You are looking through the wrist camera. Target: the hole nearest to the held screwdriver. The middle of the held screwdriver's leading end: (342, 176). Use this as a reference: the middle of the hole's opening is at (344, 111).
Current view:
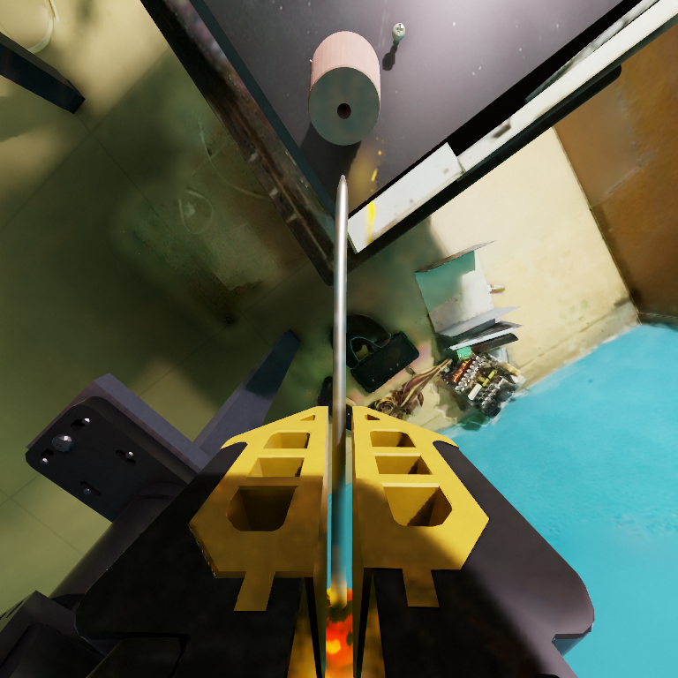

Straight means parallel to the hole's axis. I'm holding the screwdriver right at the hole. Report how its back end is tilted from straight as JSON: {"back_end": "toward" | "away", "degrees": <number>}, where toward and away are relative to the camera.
{"back_end": "away", "degrees": 7}
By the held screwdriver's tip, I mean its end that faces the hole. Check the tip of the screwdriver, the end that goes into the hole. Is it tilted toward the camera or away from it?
Toward the camera
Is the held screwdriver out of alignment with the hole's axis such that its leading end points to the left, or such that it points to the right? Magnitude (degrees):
0 degrees
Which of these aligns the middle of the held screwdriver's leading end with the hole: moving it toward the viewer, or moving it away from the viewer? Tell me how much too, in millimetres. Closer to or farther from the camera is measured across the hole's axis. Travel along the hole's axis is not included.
toward, 0.1 mm
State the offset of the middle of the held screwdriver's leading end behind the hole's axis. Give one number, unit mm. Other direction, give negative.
0.1
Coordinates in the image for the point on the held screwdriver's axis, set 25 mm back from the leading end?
(342, 237)
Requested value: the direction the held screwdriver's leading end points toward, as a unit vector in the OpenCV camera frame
[0.01, -1.00, 0.10]
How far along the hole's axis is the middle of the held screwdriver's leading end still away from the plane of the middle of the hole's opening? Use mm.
32.6 mm
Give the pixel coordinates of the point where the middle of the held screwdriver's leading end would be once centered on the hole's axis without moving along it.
(342, 176)
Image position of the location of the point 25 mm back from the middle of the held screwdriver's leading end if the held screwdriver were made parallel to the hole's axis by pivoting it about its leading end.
(341, 232)
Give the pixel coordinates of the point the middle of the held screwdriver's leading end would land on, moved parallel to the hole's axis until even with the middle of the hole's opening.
(344, 111)
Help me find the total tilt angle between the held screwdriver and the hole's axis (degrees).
7 degrees
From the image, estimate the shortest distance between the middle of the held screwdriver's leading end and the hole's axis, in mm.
0.1 mm
